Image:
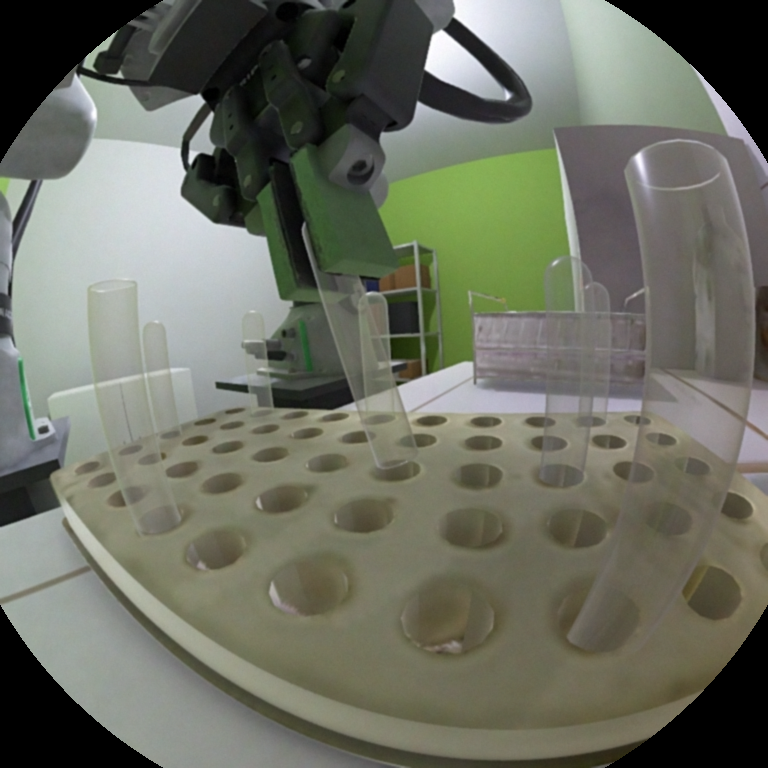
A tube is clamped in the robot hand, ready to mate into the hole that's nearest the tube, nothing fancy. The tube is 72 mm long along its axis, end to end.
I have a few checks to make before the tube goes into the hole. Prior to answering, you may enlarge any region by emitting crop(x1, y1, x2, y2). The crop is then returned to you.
crop(250, 310, 510, 570)
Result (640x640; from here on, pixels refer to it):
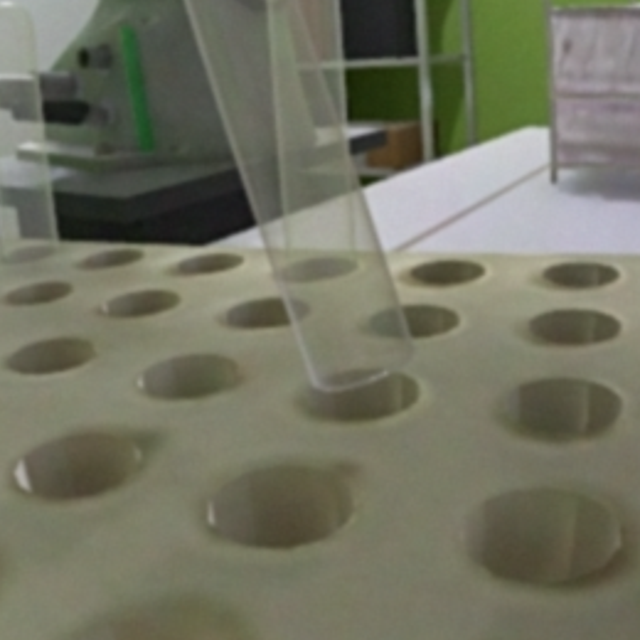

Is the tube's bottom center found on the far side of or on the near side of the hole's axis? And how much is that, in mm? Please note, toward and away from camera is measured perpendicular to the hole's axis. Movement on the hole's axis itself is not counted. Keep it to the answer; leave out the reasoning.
0.1 mm to the near side

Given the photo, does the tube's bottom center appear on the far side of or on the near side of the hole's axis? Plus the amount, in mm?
0.1 mm to the near side

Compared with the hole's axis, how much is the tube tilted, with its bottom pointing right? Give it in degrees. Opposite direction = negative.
15

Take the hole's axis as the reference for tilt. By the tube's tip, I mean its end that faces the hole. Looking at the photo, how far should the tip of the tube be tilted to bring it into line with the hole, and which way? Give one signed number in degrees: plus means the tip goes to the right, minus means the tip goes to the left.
-15°

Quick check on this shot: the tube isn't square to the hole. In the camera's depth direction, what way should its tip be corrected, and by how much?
Away from the camera, 10°

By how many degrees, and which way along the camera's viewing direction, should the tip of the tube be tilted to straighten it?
10° away from the camera
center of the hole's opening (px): (363, 392)
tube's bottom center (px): (364, 370)
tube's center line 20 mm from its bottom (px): (303, 189)
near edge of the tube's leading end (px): (363, 386)
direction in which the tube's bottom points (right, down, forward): [0.32, 0.95, 0.00]
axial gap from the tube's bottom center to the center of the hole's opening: 2.7 mm
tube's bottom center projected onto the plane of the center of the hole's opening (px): (366, 393)
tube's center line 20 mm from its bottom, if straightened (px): (353, 183)
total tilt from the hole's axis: 18°
